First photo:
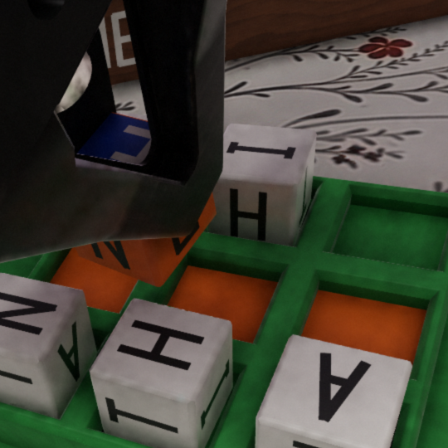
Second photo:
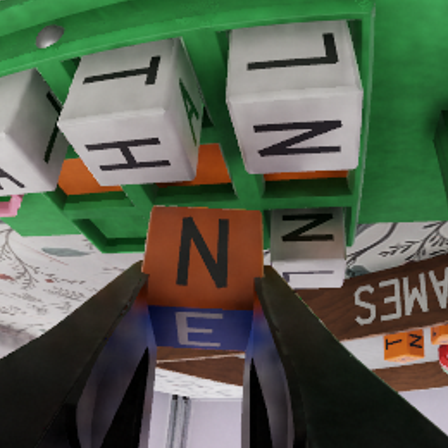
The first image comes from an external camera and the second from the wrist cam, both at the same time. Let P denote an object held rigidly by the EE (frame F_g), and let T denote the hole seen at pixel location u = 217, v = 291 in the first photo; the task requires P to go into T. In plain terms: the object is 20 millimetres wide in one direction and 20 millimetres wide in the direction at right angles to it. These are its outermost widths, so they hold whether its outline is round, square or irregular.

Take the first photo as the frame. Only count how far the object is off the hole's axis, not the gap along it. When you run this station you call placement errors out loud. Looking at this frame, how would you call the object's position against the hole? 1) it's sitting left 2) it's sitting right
1

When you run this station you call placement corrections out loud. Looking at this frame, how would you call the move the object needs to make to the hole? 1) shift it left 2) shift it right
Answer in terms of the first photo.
2

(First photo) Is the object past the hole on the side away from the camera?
No

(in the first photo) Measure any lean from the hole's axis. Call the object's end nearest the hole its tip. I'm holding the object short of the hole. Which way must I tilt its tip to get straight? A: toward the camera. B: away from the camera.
A

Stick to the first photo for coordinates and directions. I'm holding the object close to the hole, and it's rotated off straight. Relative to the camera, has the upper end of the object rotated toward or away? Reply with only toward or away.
toward

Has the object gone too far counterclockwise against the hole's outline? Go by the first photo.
No

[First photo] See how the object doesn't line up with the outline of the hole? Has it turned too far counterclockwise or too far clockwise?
clockwise

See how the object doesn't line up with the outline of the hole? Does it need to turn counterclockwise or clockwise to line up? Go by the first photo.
counterclockwise

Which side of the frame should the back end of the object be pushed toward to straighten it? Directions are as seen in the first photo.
Right

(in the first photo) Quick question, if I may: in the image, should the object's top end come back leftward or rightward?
It should come back 7° rightward.
